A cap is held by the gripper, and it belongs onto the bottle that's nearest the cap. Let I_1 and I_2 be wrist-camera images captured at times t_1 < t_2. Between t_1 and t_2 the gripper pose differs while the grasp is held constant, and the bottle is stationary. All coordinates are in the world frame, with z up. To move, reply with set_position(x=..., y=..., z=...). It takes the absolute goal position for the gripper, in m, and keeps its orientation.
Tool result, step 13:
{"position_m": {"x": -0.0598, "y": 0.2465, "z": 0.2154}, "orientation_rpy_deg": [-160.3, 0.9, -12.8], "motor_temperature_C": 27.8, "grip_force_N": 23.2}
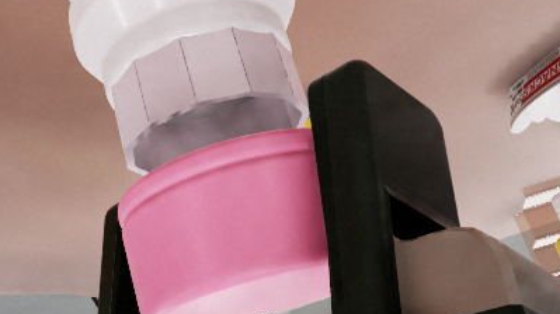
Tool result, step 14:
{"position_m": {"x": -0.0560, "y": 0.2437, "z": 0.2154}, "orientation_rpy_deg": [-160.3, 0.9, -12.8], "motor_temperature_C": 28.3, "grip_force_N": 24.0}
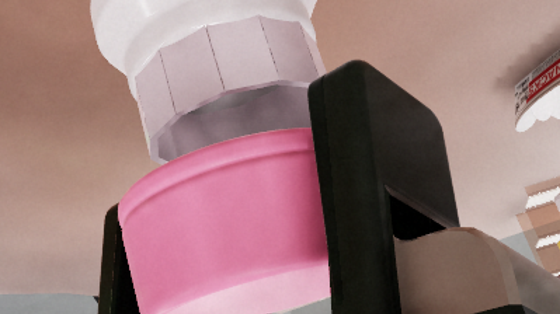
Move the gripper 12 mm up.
set_position(x=-0.0560, y=0.2437, z=0.2274)
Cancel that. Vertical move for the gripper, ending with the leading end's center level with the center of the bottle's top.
set_position(x=-0.0560, y=0.2437, z=0.2042)
